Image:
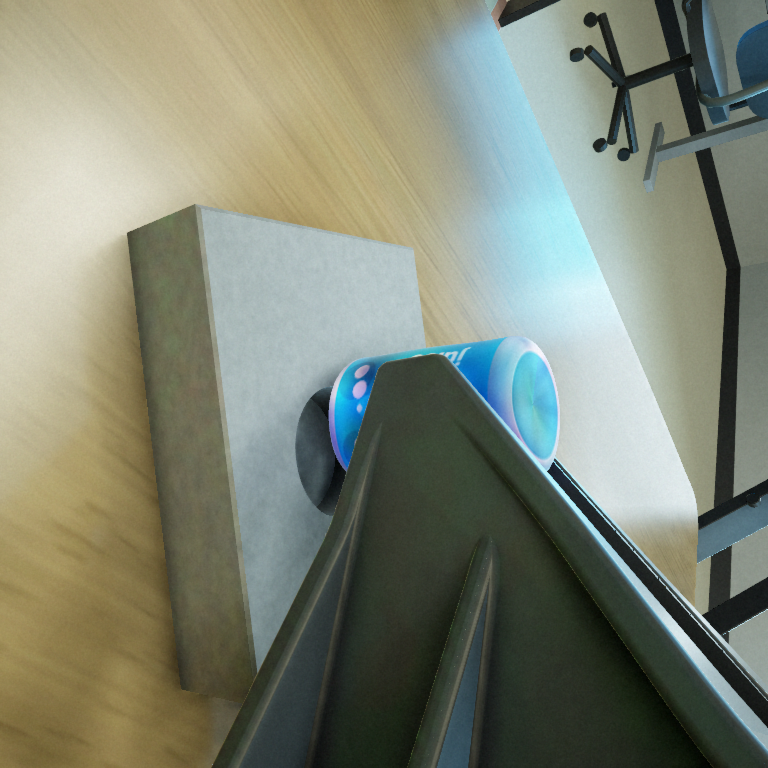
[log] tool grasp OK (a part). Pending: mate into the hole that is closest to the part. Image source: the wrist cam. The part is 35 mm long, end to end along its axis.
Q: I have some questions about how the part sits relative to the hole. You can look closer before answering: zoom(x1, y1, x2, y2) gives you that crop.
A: zoom(170, 260, 590, 680)
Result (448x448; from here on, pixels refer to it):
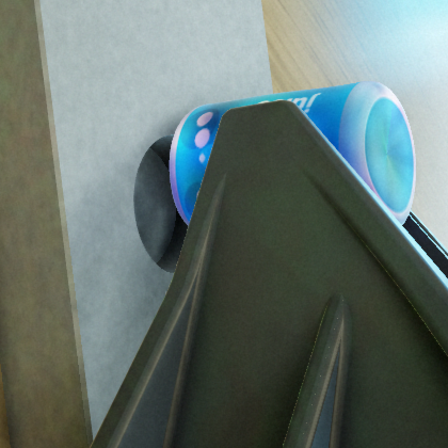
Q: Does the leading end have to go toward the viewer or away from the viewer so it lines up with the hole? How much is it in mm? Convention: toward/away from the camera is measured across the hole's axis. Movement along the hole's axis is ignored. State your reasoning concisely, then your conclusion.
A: Leading end at (201, 171), hole at (180, 203)
Gap along the axis ≈ 3.3 mm
Pushed straight in, it lands at (186, 173)
Its miss has a component of 8.4 px away from the viewer
Scale that way ≈ 3.71 px/mm
Offset = 8.4 / 3.71 = 2.3 mm
So: toward, 2.3 mm
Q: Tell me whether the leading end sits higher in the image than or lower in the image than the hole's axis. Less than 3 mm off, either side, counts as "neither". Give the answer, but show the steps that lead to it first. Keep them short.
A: Leading end at (201, 171), hole at (180, 203)
Gap along the axis ≈ 3.3 mm
Pushed straight in, it lands at (186, 173)
Its miss has a component of 29.4 px toward the top of the picture
Scale that way ≈ 5.83 px/mm
Offset = 29.4 / 5.83 = 5.0 mm
So: higher
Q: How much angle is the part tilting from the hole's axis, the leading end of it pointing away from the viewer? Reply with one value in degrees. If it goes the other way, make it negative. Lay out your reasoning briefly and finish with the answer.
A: Leading end at (201, 171)
30 mm back along its center line: (361, 158)
If it were straight, that would be at (361, 154)
The difference has a component of 0.5 px toward the viewer
At about 2.97 px/mm, that's 0.5 / 2.97 = 0.2 mm
Its back end leans asin(0.2 / 30) = 0° that way
So: 0
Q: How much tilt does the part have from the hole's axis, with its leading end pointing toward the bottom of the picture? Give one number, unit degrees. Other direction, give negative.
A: -1
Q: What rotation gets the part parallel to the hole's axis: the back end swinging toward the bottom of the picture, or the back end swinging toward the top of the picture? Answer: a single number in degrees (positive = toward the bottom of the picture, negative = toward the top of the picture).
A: -1
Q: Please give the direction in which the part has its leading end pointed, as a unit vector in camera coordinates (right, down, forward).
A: [-0.80, 0.10, 0.59]
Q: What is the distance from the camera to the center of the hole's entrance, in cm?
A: 12.4 cm
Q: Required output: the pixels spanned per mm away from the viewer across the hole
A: 3.8
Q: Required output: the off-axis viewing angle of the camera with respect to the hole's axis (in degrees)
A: 50°
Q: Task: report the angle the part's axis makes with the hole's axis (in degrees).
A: 1°
